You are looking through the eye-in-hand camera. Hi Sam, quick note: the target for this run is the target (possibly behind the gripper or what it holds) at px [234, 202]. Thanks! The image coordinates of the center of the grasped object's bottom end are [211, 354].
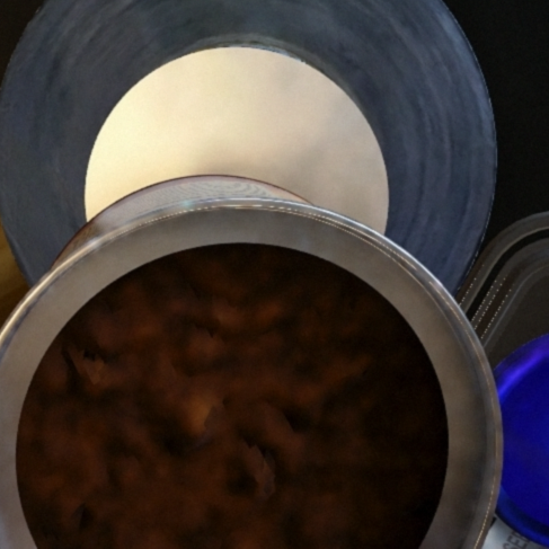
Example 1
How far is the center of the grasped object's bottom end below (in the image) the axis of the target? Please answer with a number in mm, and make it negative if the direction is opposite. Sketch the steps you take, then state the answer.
Leading end at [211, 354], target at [234, 202]
Gap along the axis ≈ 7.5 mm
Pushed straight on, it lands at [214, 344]
Its miss has a component of 142.2 px toward the bottom of the picture
Scale that way ≈ 4.06 px/mm
Offset = 142.2 / 4.06 = 35.0 mm
Answer: 35.0
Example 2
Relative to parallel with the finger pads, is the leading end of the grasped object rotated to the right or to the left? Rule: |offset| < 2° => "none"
none
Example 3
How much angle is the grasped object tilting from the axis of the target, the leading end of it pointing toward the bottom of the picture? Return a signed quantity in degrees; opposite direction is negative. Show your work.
Leading end at [211, 354]
50 mm back along its center line: [232, 440]
If it were straight, that would be at [190, 452]
The difference has a component of 12.1 px toward the top of the picture
At about 5.43 px/mm, that's 12.1 / 5.43 = 2.2 mm
Its rear end leans asin(2.2 / 50) = 3° that way, so its leading end points toward the bottom of the picture
Answer: 3
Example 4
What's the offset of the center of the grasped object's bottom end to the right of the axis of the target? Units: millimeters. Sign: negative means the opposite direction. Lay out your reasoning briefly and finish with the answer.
Leading end at [211, 354], target at [234, 202]
Gap along the axis ≈ 7.5 mm
Pushed straight on, it lands at [214, 344]
Its miss has a component of 20.8 px to the left
Scale that way ≈ 4.16 px/mm
Offset = 20.8 / 4.16 = 5.0 mm
Answer: -5.0
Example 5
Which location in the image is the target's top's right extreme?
[389, 203]
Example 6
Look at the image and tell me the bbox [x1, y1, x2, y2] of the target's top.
[85, 47, 388, 347]
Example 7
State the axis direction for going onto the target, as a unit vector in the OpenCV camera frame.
[0.06, -0.18, 0.98]
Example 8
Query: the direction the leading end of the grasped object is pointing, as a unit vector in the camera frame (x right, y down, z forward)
[-0.09, -0.13, 0.99]
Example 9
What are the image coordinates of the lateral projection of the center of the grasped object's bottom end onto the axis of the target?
[233, 207]
